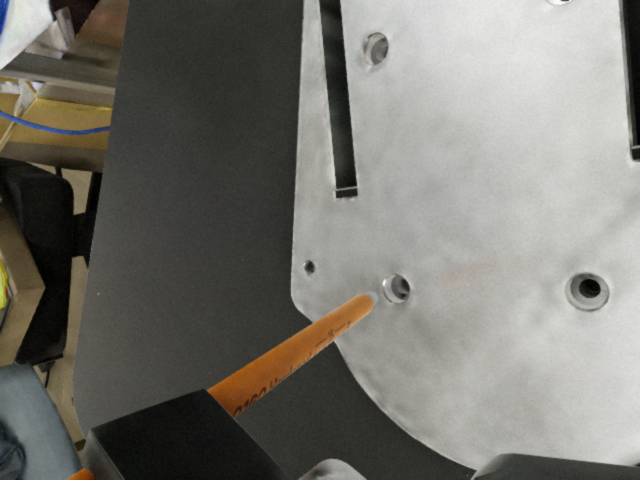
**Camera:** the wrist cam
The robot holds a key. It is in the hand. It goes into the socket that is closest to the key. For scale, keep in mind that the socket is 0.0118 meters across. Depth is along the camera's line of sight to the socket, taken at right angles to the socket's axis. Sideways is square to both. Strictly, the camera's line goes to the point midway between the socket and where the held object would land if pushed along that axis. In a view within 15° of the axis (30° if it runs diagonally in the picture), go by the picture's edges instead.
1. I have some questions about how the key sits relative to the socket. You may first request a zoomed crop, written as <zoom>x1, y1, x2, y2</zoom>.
<zoom>300, 220, 420, 340</zoom>
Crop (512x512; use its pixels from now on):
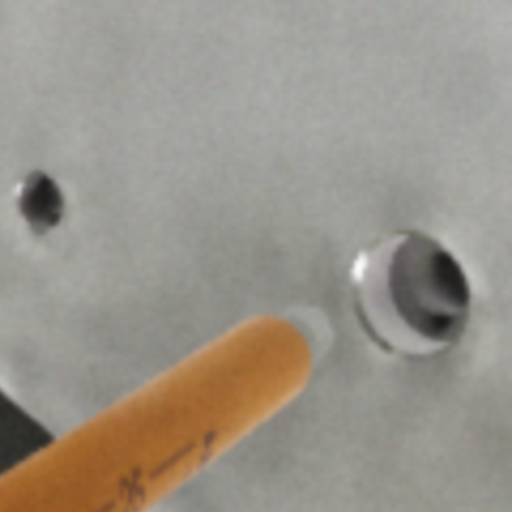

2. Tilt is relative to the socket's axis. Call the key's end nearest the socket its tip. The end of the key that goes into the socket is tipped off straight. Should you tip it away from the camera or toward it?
toward

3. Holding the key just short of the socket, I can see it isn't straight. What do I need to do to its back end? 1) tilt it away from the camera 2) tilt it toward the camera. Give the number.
1

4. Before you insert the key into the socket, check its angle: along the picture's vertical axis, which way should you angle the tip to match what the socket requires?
Down

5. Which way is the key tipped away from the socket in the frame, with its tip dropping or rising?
rising
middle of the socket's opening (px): (409, 295)
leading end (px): (311, 329)
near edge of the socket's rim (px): (460, 277)
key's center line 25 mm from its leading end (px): (212, 399)
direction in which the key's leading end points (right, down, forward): [0.41, -0.11, 0.90]
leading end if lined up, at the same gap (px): (310, 331)
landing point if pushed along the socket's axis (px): (410, 293)
